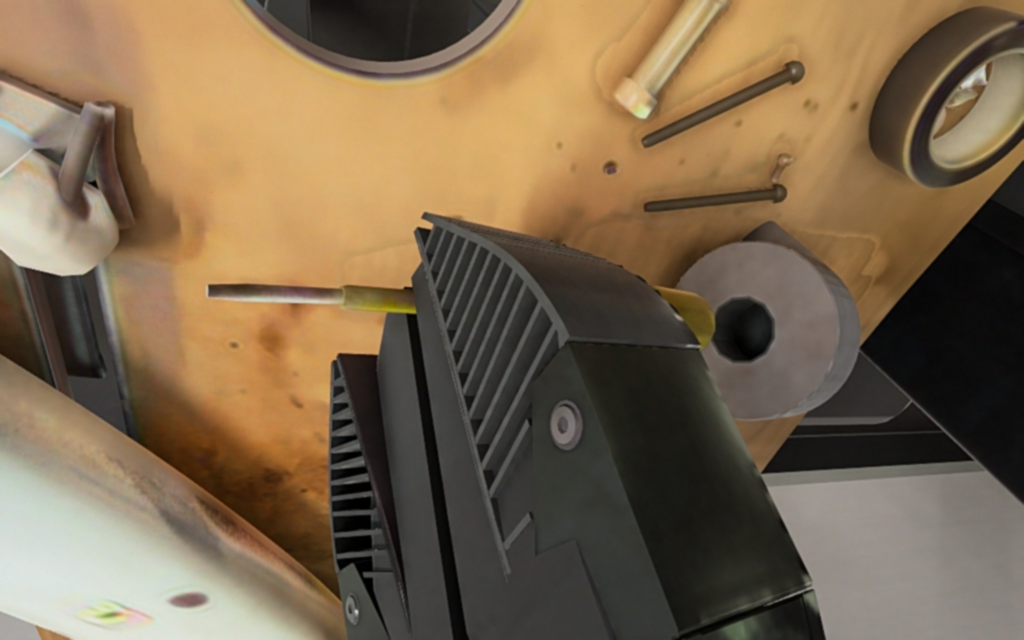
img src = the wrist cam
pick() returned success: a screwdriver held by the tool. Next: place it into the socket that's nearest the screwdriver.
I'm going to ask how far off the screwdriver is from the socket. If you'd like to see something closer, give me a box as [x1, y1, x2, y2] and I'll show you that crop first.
[630, 230, 830, 430]
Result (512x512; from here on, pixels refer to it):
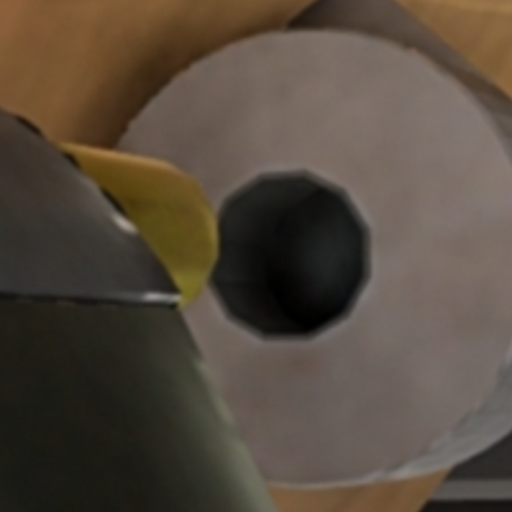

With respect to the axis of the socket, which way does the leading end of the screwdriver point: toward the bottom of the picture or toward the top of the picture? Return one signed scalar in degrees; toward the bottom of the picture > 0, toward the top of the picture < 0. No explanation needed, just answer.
-1

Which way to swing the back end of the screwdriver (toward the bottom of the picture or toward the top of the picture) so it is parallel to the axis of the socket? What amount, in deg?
1° up

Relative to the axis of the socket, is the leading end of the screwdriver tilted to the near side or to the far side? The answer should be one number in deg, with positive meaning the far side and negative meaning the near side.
-7

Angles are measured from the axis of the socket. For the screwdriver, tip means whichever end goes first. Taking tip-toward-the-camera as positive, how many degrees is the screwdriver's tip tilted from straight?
7 degrees

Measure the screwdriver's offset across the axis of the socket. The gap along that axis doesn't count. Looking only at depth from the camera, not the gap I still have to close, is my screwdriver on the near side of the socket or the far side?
It's on the near side.

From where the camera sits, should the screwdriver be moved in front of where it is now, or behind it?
behind

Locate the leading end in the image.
[155, 240]

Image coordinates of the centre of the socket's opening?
[284, 255]

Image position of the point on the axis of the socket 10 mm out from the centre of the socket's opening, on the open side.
[249, 251]

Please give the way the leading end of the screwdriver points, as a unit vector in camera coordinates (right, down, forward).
[0.79, 0.05, 0.61]

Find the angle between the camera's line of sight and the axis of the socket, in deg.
25

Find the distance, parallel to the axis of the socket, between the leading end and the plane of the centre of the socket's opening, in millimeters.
42 mm

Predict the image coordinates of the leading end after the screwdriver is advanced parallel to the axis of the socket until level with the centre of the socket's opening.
[317, 260]
